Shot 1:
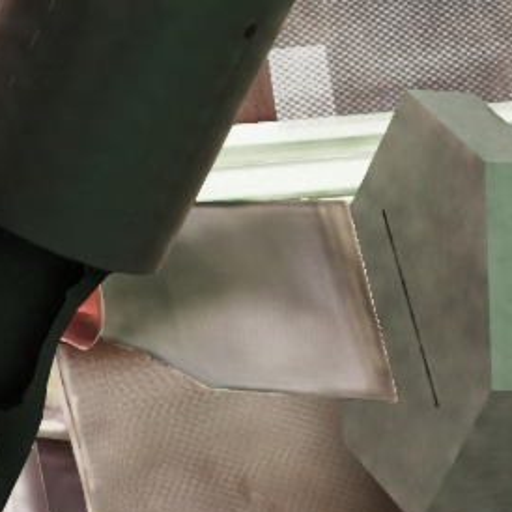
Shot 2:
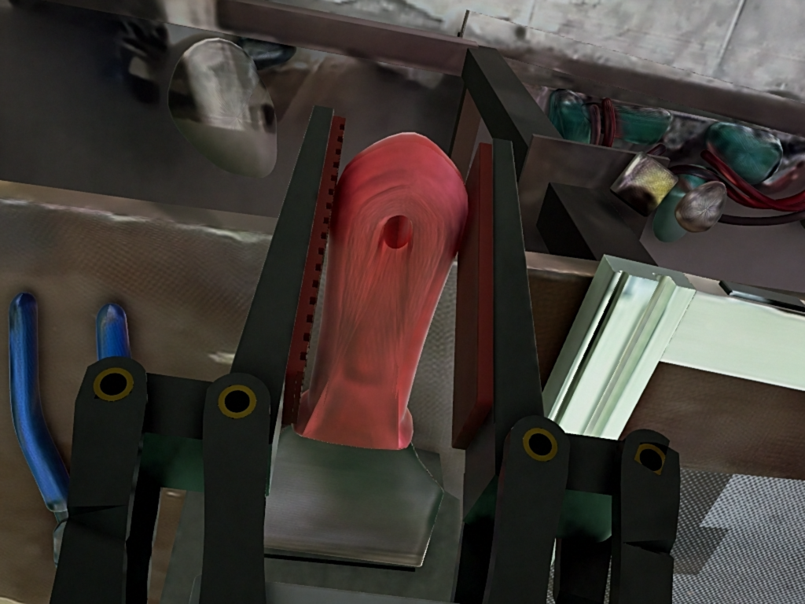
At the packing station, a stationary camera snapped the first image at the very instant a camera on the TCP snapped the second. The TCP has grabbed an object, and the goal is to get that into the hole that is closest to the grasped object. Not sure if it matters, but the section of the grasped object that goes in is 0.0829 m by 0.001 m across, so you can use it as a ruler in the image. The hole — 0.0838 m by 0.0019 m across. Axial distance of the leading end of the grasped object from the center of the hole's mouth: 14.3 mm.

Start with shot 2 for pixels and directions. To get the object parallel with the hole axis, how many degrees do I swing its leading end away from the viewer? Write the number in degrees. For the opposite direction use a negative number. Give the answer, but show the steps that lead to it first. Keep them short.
If it were straight, the object would be seen about 24° from end-on
It's seen about 24° from end-on
Its tail end leans 24 - 24 = 0°
Answer: 0
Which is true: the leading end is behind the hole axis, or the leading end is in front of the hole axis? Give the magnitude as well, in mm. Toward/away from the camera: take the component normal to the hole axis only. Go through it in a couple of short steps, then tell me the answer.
Shot 2: leading end at (323, 553), hole at (320, 560)
Shot 1: leading end at (372, 299), hole at (409, 307)
Let g be the gap along the axis, d the offset away from shot 2's camera, and s the offset to the right in shot 2
s ≈ 0.5 mm
In shot 2 it looks 2.9 mm out along the axis: 0.39 g + 0.92 d = 2.9
In shot 1 it looks 12.3 mm out along the axis: 0.92 g + 0.32 d + 0.21 s = 12.3
Solving: g = 14.3 mm, d = -2.9 mm
Answer: 2.9 mm in front
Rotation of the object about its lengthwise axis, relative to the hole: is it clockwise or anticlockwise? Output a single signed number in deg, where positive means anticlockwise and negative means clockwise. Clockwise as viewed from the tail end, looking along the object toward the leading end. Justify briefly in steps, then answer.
Across its leading end, its midline runs from (224, 541) to (420, 566)
Matched to the hole, that would run from (223, 544) to (420, 563)
So it's rolled about 2° clockwise
Answer: -2
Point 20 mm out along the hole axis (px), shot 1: (353, 304)
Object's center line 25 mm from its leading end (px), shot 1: (300, 297)
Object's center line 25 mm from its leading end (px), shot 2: (329, 526)
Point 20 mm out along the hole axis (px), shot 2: (325, 541)
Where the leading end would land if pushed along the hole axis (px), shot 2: (320, 567)
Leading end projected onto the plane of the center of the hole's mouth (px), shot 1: (412, 300)
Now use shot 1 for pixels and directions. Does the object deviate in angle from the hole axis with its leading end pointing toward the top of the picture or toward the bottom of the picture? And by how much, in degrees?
1 degree up
